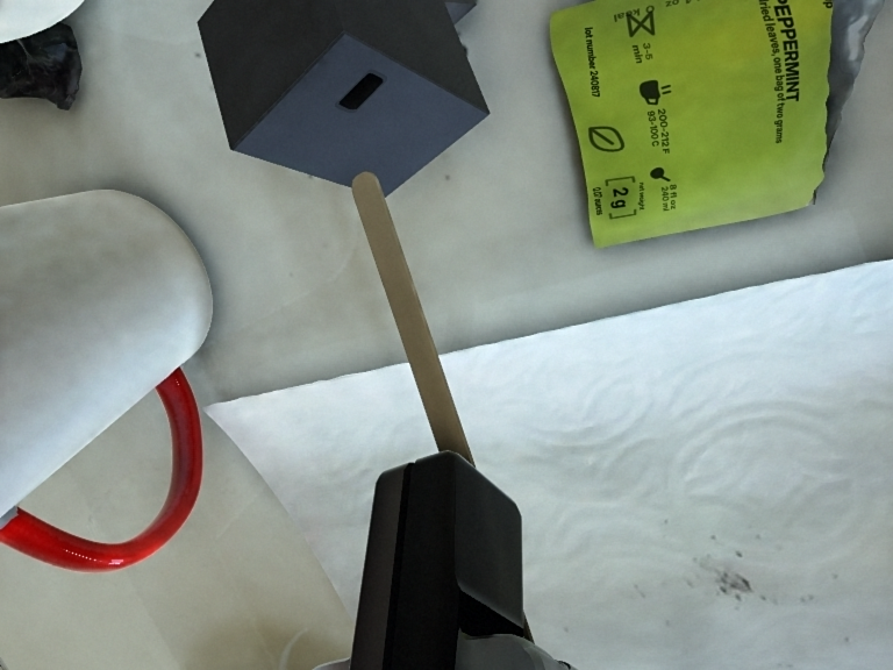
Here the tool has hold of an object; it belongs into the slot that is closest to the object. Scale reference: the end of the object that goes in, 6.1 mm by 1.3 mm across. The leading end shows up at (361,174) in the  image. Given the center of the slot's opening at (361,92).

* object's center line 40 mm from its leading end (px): (431,387)
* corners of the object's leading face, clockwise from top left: (348,181), (369,167), (373,168), (352,181)
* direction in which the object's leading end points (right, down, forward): [-0.32, -0.94, 0.12]
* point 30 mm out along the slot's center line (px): (408,227)
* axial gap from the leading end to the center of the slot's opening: 18.1 mm
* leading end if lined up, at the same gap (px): (388,171)
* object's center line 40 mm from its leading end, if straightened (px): (429,381)
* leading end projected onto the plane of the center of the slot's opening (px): (334,94)
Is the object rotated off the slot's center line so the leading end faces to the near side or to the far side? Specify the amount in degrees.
near side, 11°
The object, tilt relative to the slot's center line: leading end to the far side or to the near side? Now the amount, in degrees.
near side, 11°
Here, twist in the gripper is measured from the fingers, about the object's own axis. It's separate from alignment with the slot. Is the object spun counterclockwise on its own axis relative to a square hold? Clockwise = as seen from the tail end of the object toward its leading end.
yes
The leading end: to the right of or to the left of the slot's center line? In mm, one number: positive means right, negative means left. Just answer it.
-4.9
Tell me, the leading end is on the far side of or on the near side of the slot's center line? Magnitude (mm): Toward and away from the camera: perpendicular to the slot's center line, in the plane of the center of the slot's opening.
near side, 1.8 mm
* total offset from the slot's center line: 5.2 mm
